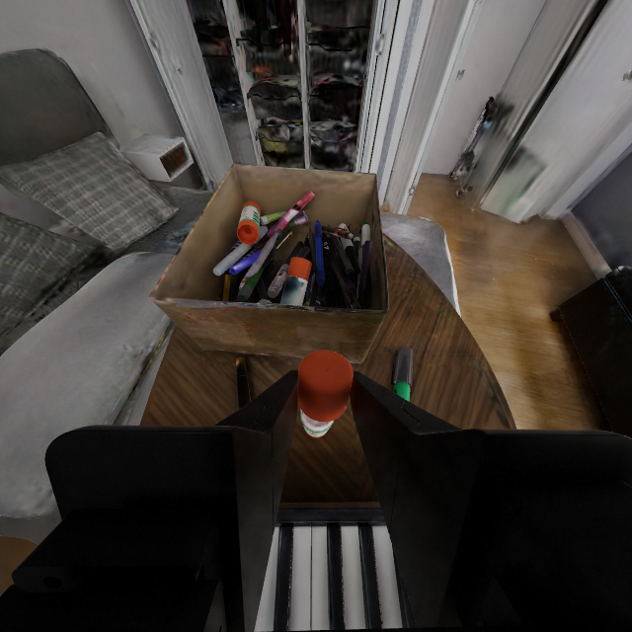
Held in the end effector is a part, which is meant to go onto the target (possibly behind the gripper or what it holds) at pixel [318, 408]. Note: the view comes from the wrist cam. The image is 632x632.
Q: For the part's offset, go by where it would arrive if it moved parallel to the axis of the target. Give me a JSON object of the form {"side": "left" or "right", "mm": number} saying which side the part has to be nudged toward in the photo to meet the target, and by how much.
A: {"side": "left", "mm": 1.9}
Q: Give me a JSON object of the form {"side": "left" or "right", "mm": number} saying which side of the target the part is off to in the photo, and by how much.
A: {"side": "right", "mm": 1.9}
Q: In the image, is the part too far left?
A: No
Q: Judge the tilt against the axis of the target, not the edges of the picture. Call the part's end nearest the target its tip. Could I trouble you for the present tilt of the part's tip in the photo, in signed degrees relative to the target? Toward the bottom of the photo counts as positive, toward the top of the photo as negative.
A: +21°
